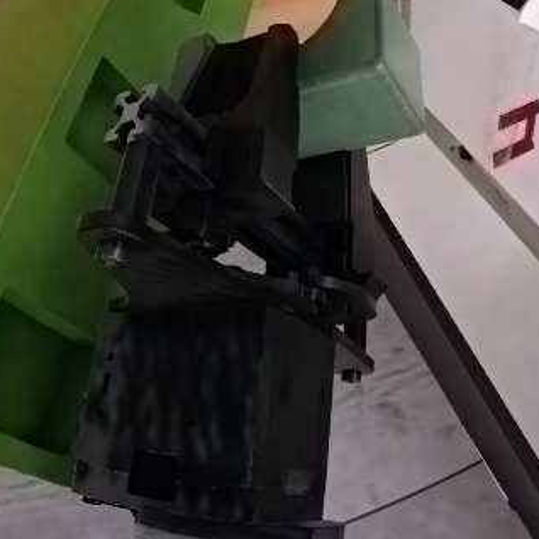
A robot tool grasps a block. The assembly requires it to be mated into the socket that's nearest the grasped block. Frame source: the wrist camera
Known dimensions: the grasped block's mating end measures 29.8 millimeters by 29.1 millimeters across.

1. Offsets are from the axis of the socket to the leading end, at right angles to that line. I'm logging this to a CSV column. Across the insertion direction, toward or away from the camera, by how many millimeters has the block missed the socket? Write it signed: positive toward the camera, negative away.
-4.9
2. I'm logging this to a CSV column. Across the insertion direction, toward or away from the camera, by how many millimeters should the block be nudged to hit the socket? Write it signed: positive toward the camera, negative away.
4.9
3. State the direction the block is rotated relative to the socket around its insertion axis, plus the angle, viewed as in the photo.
counterclockwise, 5°
